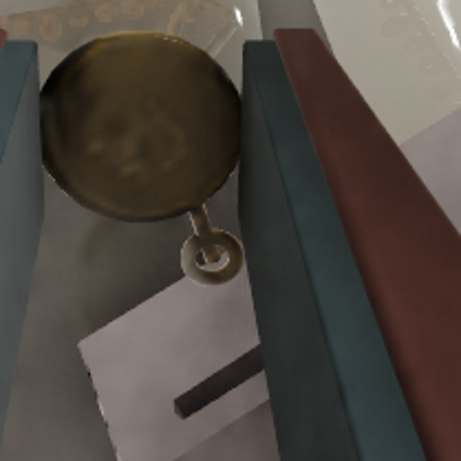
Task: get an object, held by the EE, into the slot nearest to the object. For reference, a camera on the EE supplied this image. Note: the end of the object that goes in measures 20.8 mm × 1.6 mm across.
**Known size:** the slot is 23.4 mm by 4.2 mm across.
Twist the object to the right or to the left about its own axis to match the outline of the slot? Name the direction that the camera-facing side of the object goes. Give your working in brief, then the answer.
Across its leading end, its midline runs from x=201, y=291 to x=248, y=272
Matched to the slot, that would run from x=203, y=295 to x=246, y=268
So it's rolled about 17° to the left
Answer: right
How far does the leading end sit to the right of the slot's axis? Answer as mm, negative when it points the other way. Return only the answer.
-0.3
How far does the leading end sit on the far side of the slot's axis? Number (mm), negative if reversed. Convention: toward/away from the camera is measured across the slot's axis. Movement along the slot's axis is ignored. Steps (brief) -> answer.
Leading end at x=225, y=281, slot at x=267, y=353
Gap along the axis ≈ 8.5 mm
Pushed straight in, it lands at x=257, y=340
Its miss has a component of 16.0 px further from the camera
Scale that way ≈ 5.58 px/mm
Offset = 16.0 / 5.58 = 2.9 mm
Answer: 2.9
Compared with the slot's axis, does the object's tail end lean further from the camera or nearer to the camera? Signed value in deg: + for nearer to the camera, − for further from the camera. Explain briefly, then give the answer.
If it were straight, the object would be seen about 58° from end-on
It's seen about 54° from end-on
Its tail end leans 58 - 54 = 4° nearer to the camera, so its leading end points further from the camera
Answer: 4
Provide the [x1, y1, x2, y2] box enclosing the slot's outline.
[174, 291, 360, 419]
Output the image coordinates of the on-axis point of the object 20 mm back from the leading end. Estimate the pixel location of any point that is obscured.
x=144, y=136
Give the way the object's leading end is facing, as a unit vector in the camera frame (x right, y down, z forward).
[0.42, 0.82, 0.38]
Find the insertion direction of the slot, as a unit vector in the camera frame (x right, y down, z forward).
[0.43, 0.84, 0.32]
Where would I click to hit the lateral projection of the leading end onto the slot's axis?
x=234, y=293
